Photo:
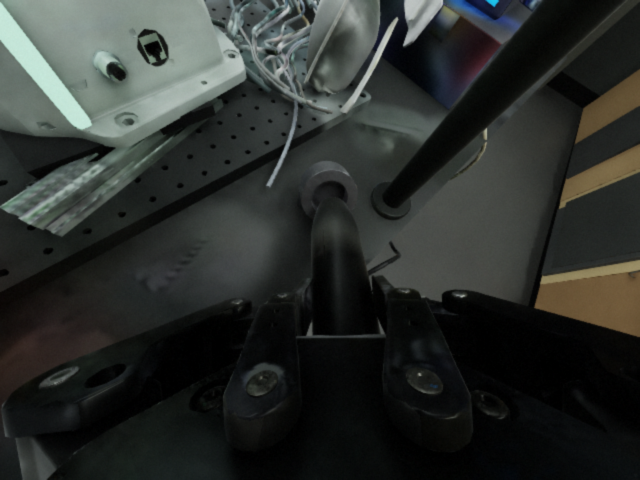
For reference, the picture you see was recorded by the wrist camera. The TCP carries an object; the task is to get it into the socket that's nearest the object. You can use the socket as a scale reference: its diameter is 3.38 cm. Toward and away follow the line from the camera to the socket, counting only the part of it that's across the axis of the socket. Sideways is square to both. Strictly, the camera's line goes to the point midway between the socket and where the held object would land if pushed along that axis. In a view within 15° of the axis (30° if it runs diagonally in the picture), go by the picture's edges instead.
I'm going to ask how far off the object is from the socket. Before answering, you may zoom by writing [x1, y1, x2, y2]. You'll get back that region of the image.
[210, 110, 440, 340]
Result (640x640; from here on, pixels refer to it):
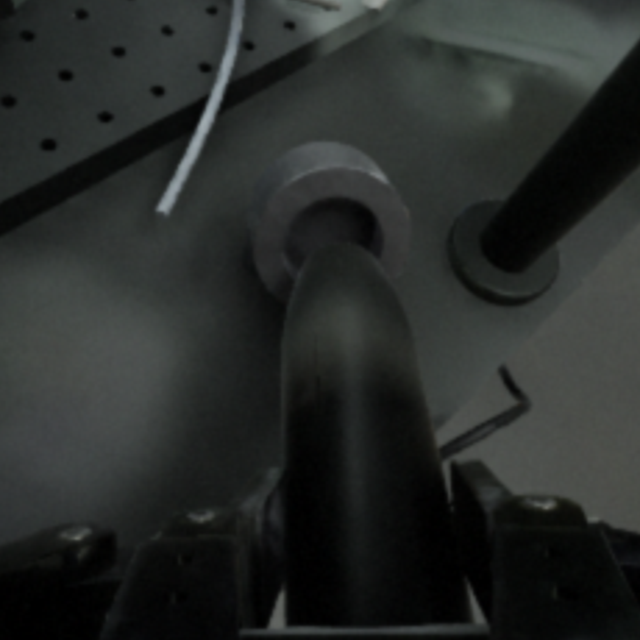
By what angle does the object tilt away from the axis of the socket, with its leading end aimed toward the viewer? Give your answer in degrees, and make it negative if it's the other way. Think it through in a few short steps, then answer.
Leading end at (338, 269)
50 mm back along its center line: (352, 395)
If it were straight, that would be at (373, 358)
The difference has a component of 32.4 px away from the viewer
At about 2.9 px/mm, that's 32.4 / 2.9 = 11.2 mm
Its rear end leans asin(11.2 / 50) = 13° that way, so its leading end points toward the viewer
So: 13
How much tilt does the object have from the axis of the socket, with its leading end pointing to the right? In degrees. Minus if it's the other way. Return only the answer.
10
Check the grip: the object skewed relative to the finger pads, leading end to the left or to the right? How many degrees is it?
3° left
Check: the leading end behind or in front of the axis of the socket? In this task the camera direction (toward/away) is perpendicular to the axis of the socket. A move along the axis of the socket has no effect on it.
behind
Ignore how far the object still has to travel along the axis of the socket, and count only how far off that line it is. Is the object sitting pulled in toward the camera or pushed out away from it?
Pushed out away from the camera, 5.8 mm.
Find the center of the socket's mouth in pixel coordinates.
(333, 247)
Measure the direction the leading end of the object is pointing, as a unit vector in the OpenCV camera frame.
[-0.04, -0.79, 0.61]
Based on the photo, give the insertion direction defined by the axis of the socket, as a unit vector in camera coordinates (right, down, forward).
[-0.13, -0.59, 0.80]
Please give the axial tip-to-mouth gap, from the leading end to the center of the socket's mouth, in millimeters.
4.7
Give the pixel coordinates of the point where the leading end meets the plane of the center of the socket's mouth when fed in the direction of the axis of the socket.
(336, 263)
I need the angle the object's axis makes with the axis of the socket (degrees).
17
